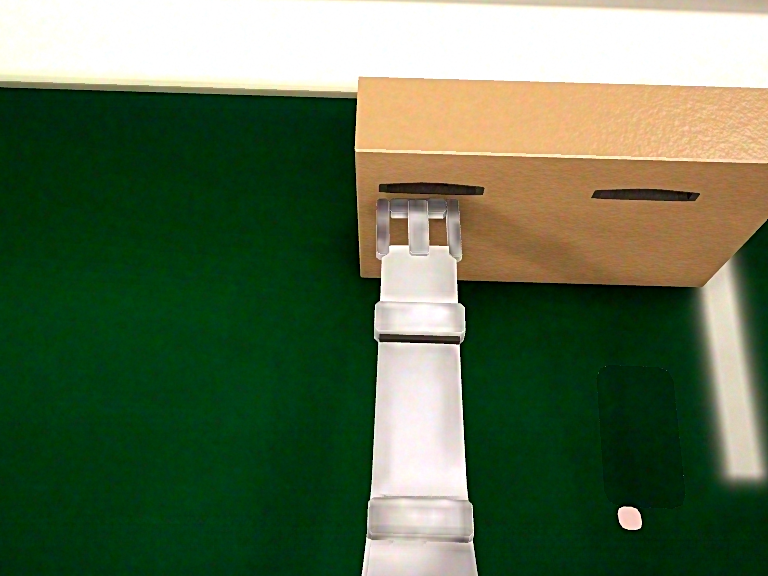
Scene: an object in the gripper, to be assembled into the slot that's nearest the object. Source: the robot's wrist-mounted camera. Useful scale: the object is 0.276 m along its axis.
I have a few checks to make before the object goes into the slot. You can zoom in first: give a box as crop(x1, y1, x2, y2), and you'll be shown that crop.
crop(210, 60, 630, 480)
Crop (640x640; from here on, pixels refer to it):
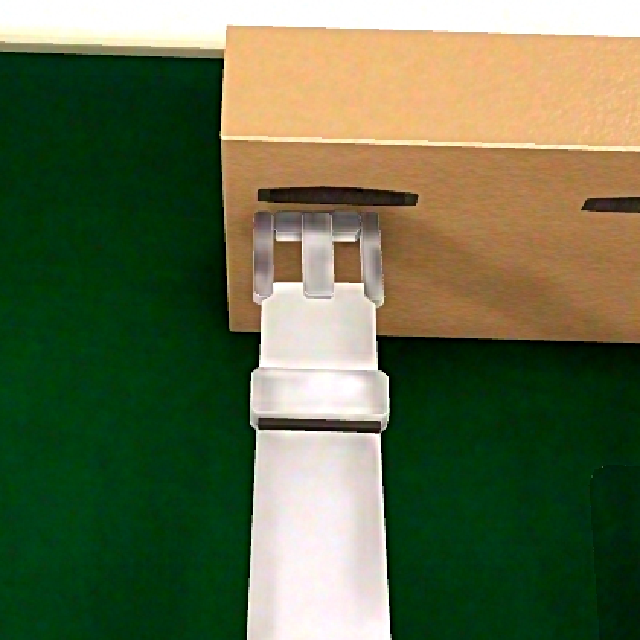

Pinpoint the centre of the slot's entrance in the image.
[337, 195]

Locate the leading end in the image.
[317, 211]

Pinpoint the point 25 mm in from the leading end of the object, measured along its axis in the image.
[314, 337]

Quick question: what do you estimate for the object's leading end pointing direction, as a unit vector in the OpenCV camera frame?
[0.04, -0.84, 0.55]

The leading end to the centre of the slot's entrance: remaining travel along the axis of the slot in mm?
1.8 mm

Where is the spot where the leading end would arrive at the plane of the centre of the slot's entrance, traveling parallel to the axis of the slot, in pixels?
[317, 201]

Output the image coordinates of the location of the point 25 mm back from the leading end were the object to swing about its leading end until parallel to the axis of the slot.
[315, 351]

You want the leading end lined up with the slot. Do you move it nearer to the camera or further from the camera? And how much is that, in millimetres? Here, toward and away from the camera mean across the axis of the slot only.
2.0 mm nearer

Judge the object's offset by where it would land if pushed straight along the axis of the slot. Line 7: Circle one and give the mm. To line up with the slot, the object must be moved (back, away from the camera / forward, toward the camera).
Forward, toward the camera, 2.0 mm

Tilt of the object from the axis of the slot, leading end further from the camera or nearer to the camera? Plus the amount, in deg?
10° further

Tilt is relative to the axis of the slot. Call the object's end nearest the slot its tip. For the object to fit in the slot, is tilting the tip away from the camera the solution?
No

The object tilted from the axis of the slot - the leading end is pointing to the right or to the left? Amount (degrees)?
0°

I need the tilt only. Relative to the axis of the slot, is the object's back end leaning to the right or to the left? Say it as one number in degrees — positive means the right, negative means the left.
0

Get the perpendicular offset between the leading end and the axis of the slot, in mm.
3.9

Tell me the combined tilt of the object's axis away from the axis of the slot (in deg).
10
